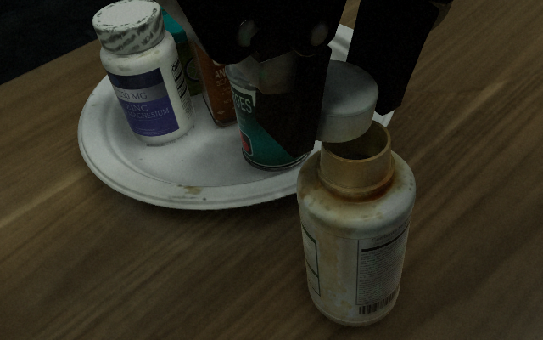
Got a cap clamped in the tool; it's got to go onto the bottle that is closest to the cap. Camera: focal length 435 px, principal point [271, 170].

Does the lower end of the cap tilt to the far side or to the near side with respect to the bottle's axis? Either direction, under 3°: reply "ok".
far side

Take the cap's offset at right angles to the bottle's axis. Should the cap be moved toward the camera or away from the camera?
toward the camera

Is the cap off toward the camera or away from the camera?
away from the camera

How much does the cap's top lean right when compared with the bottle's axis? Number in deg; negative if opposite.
+10
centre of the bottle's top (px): [355, 138]
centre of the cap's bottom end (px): [328, 112]
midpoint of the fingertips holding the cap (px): [328, 117]
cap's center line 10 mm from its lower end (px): [333, 88]
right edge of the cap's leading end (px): [371, 117]
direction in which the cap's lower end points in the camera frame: [-0.05, 0.64, 0.77]
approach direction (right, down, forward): [0.11, 0.70, 0.70]
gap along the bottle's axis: 7.5 mm
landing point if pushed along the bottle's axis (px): [329, 130]
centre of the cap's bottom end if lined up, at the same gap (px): [356, 119]
